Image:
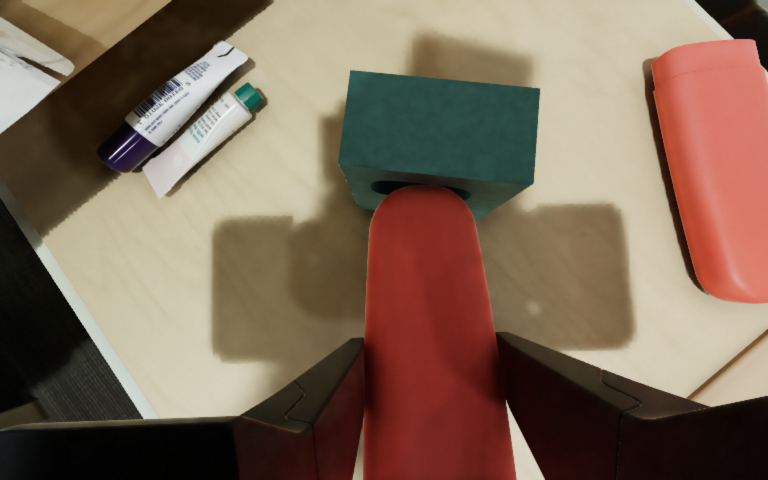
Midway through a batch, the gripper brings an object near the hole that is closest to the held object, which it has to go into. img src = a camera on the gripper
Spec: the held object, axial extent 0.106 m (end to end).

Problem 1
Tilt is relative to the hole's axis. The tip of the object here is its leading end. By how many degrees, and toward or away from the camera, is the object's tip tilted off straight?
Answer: 7 degrees, away from the camera.

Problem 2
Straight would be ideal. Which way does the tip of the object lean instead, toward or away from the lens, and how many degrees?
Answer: Away from the lens, 7°

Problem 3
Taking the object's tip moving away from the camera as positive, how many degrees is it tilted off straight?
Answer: 7°

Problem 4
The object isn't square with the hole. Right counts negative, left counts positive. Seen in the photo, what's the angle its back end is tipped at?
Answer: -9°

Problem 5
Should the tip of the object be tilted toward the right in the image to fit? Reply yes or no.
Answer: yes

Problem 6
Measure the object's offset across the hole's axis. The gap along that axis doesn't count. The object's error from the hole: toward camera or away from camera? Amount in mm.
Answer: Toward camera, 7.5 mm.

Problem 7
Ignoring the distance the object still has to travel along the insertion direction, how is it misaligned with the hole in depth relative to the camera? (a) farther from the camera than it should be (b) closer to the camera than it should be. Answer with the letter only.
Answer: b

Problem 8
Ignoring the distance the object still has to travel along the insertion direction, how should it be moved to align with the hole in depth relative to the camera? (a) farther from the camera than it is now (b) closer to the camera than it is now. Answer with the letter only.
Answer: a
